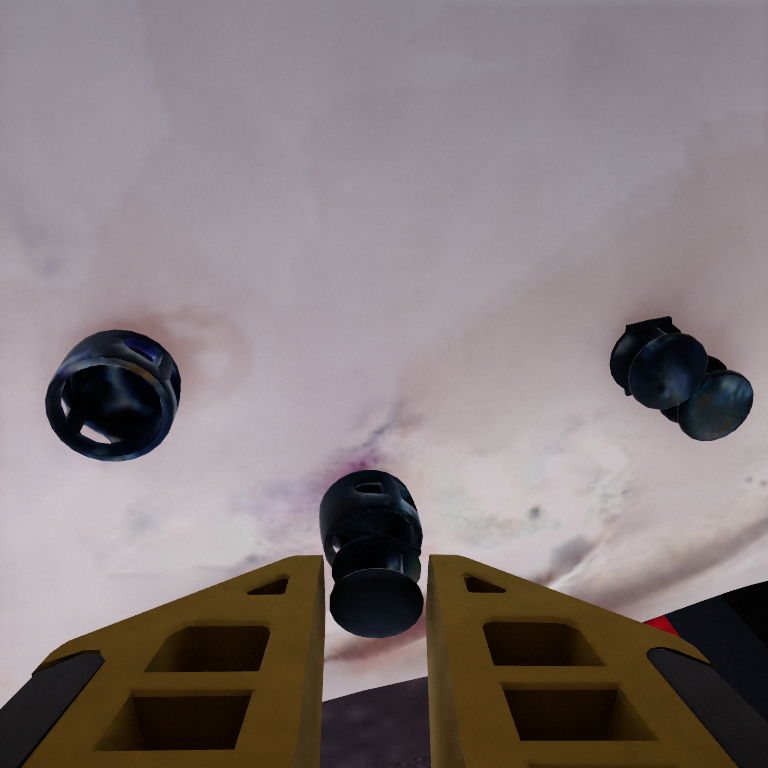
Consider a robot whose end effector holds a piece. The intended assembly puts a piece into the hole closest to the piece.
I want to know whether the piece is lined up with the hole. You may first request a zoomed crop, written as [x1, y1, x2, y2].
[280, 450, 490, 660]
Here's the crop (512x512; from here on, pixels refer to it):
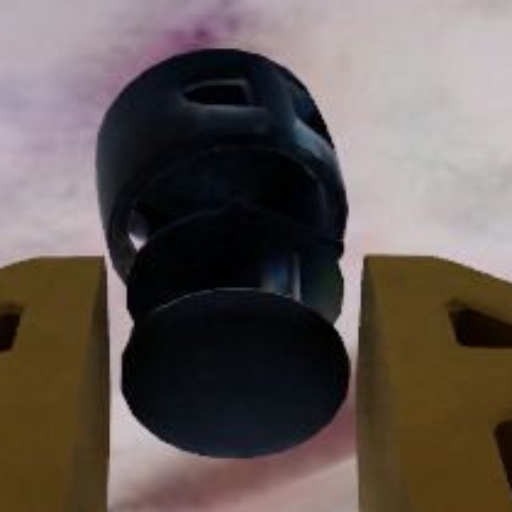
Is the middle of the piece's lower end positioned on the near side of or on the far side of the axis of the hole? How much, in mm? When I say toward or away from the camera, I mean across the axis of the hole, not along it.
2.7 mm to the near side
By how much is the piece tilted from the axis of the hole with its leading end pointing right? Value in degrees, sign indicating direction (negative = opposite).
9.8
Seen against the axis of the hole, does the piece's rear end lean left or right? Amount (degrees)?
9.8° left
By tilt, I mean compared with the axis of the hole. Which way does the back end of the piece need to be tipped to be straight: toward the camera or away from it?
The back end needs to be tipped toward the camera.
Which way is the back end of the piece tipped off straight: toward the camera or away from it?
The back end is tipped away from the camera.
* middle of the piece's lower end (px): (234, 284)
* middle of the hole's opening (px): (230, 233)
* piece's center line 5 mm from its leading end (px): (235, 351)
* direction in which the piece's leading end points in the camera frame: [-0.01, -0.52, 0.85]
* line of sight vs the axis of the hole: 40.8°
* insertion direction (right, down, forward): [-0.17, -0.43, 0.89]
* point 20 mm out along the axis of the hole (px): (287, 473)
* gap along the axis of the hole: 7.7 mm
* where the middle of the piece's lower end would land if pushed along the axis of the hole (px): (216, 203)
